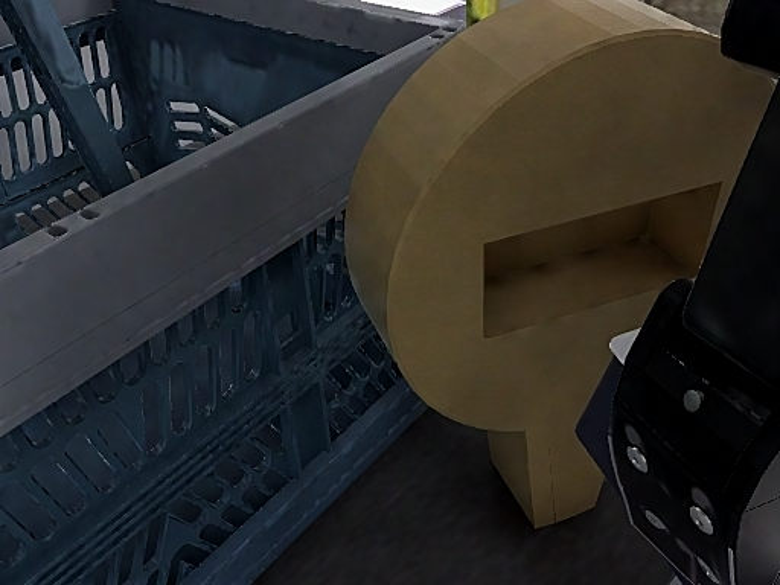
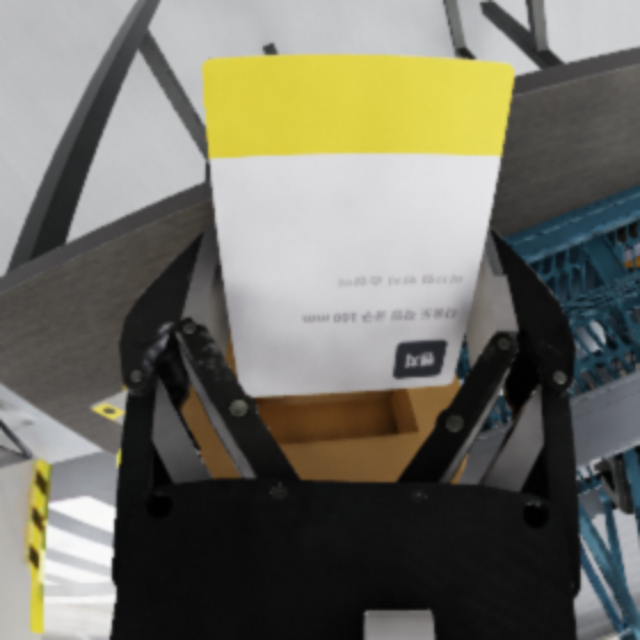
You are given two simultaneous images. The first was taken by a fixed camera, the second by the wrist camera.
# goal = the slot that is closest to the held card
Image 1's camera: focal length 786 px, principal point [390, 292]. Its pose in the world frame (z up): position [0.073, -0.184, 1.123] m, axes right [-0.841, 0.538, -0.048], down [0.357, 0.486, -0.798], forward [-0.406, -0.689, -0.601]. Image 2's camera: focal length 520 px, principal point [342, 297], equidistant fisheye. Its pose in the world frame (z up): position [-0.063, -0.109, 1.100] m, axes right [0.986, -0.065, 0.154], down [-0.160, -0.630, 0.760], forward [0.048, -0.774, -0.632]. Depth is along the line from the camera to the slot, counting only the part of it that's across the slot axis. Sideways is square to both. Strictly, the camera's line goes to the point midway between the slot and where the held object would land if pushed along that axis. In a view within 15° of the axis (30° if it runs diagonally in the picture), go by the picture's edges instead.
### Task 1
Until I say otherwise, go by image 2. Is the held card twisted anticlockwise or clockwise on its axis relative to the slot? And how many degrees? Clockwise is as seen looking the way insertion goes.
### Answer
4° clockwise
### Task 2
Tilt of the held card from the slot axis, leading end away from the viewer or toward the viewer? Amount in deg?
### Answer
10° toward
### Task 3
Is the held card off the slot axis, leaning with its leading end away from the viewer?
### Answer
no
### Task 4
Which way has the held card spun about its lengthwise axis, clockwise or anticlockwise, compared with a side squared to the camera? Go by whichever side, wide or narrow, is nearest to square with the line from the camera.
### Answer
anticlockwise
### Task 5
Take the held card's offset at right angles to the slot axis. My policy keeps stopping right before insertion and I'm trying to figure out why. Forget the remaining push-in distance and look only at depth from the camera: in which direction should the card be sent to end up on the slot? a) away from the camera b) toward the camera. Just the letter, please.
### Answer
a
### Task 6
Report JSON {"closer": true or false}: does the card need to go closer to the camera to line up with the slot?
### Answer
{"closer": false}
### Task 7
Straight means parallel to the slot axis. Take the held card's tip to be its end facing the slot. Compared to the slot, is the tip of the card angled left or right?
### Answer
Right.
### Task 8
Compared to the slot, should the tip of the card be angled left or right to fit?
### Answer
Left.
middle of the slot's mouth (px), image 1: [601, 261]
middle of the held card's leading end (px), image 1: [708, 339]
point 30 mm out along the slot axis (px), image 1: [670, 325]
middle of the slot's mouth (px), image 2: [330, 406]
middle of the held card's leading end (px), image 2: [343, 360]
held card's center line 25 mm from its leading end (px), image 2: [345, 304]
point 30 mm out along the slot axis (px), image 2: [339, 368]
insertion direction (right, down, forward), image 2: [-0.14, 0.65, 0.75]
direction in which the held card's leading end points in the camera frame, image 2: [-0.03, 0.79, 0.61]
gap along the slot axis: 0.041 m
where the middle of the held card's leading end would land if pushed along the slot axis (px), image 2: [329, 415]
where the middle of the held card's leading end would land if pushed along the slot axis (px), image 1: [605, 247]
